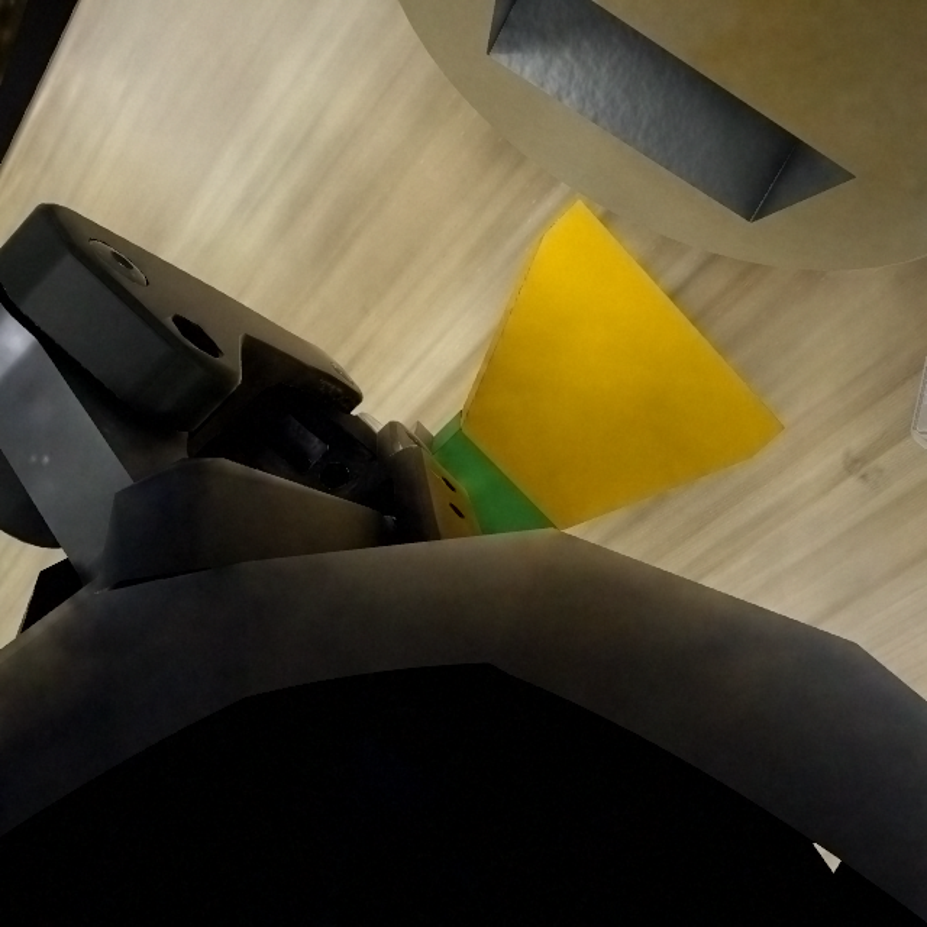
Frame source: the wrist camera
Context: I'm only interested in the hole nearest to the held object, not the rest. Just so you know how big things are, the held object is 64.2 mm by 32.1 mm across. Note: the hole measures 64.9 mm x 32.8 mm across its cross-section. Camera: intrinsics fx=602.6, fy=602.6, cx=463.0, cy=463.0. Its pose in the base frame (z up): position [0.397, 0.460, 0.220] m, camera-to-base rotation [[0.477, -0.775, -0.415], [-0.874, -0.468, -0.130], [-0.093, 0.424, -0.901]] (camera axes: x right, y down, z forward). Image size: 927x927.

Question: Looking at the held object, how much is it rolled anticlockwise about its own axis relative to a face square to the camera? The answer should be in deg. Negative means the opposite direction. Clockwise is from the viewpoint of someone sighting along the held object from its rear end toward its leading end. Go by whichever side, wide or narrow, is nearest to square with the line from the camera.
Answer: -12
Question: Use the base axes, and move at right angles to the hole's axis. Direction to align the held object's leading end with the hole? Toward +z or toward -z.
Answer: +z
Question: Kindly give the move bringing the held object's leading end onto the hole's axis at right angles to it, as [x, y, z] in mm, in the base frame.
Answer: [6.9, 28.4, 21.9]
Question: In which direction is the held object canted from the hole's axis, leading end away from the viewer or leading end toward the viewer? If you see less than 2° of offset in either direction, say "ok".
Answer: ok
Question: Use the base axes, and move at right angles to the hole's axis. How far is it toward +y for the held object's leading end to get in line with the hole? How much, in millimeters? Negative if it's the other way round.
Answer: 28.4
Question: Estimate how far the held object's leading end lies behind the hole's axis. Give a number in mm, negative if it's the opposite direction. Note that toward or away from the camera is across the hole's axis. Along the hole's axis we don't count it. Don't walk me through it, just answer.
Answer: 28.5
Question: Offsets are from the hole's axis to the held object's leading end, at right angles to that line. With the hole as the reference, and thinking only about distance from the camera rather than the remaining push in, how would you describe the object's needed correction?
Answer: Closer to the camera
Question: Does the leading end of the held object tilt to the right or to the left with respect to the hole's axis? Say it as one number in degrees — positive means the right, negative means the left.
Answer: 16
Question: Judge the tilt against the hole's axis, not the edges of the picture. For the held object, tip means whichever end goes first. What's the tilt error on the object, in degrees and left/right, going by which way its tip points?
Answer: 16° right
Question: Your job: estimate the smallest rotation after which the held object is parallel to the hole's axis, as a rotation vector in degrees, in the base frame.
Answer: [5, 4, 15]
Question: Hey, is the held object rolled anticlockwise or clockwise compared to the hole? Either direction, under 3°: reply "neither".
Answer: neither
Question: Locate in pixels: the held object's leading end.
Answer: [662, 318]
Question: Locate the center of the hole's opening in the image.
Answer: [650, 109]
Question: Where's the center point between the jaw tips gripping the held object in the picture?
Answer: [447, 505]
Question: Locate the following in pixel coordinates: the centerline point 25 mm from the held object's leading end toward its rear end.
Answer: [581, 396]
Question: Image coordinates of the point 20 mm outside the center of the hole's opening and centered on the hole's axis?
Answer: [594, 211]
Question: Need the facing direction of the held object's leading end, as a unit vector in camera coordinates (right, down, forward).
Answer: [0.71, -0.69, -0.16]
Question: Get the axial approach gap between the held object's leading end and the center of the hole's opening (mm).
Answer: 24.6
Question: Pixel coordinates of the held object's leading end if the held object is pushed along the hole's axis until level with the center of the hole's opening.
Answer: [719, 220]
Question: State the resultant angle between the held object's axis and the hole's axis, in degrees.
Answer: 17
